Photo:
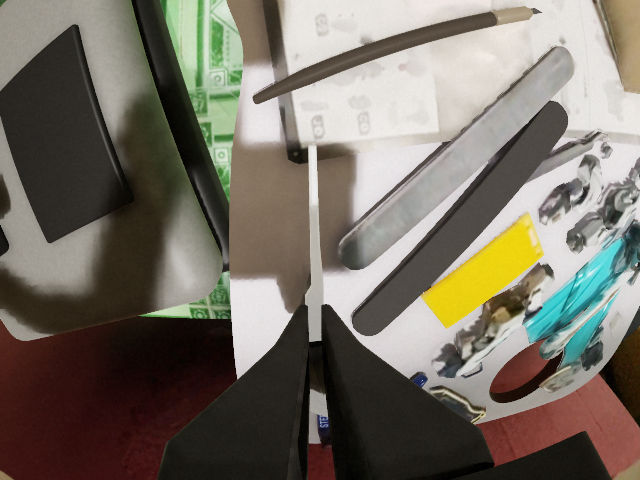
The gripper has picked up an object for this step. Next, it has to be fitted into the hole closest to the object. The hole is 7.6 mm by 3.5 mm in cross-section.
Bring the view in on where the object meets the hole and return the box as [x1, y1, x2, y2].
[260, 250, 370, 360]
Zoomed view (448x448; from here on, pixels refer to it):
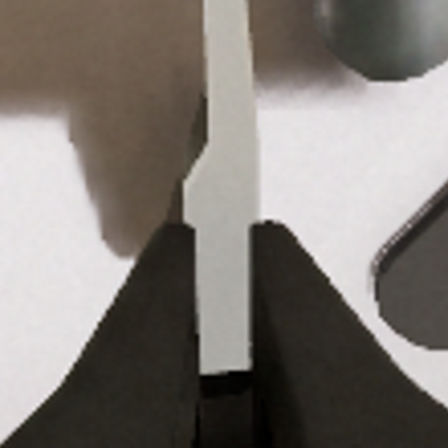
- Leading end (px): (225, 368)
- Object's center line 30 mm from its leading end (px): (215, 98)
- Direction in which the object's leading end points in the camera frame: [0.02, 0.89, 0.45]
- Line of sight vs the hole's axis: 48.7 degrees
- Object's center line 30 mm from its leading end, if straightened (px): (143, 96)
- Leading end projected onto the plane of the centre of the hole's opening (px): (231, 387)
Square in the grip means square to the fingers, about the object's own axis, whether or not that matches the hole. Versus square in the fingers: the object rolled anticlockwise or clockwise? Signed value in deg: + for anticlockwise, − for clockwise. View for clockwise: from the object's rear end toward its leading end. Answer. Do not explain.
5.3
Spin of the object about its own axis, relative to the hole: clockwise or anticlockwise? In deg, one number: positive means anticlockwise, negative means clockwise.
5.8
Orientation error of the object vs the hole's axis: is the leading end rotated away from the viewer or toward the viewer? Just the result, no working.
Away
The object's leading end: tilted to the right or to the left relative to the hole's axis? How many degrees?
Left, 10.4 degrees
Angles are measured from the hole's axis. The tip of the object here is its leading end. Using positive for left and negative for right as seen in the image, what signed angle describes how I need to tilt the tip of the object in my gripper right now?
-10.4°
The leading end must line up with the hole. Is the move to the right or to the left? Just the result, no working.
Left
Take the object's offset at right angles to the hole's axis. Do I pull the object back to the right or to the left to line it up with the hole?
left
